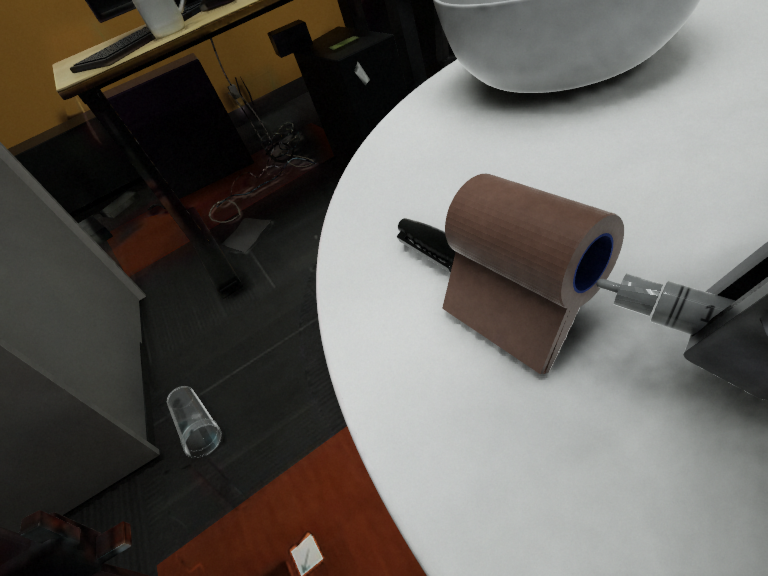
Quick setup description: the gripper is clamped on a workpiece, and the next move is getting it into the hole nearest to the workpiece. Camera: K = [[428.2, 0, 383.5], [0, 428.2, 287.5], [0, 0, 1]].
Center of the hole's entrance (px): [593, 263]
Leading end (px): [596, 281]
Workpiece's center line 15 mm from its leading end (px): [652, 299]
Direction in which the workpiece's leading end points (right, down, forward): [-0.79, -0.34, 0.52]
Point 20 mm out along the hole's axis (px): [661, 292]
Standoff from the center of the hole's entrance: 3.9 mm
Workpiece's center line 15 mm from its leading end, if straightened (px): [647, 304]
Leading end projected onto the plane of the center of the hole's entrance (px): [584, 276]

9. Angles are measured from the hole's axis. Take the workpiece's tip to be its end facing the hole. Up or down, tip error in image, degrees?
Down 7°

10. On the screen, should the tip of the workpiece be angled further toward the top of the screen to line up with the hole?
Yes

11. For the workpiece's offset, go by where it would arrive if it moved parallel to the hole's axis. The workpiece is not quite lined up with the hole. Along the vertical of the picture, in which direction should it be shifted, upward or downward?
Upward

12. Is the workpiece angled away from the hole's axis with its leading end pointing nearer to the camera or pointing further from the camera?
Nearer

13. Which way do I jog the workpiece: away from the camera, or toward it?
away

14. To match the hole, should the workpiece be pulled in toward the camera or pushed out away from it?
Pushed out
